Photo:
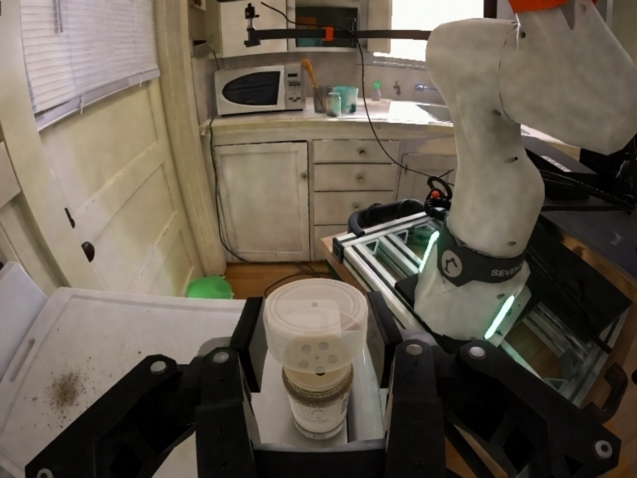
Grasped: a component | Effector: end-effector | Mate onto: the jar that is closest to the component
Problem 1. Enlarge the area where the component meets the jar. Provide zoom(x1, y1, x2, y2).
zoom(220, 268, 430, 478)
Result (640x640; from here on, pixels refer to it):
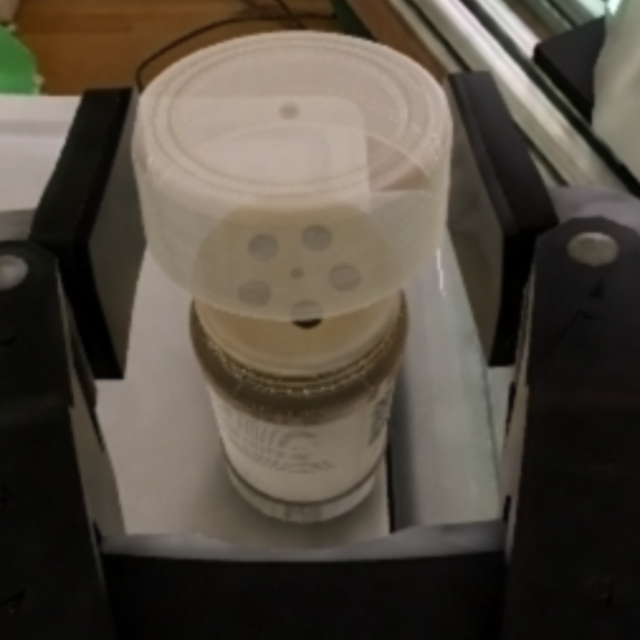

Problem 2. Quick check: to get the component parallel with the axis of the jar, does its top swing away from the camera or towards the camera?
Towards

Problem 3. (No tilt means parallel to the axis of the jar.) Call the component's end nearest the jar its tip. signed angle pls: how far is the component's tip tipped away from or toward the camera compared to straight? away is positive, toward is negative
-13.9°

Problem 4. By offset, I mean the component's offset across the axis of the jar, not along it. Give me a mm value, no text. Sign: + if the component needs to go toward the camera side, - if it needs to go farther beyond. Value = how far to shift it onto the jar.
-12.0

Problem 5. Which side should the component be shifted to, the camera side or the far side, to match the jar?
The far side, 12.0 mm.
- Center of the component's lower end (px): (294, 209)
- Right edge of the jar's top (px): (403, 267)
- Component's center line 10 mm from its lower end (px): (292, 155)
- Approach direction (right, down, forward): [0.02, 0.81, 0.59]
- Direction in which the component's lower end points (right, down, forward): [0.03, 0.93, 0.38]
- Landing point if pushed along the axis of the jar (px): (299, 329)
